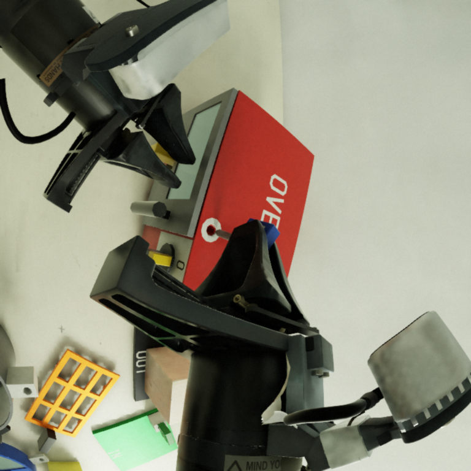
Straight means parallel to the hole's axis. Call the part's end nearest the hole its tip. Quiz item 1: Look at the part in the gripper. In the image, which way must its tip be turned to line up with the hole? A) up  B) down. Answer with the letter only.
B

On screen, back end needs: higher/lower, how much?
Higher, 6°

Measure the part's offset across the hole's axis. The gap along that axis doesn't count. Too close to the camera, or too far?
Too far.

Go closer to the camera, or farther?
Closer.
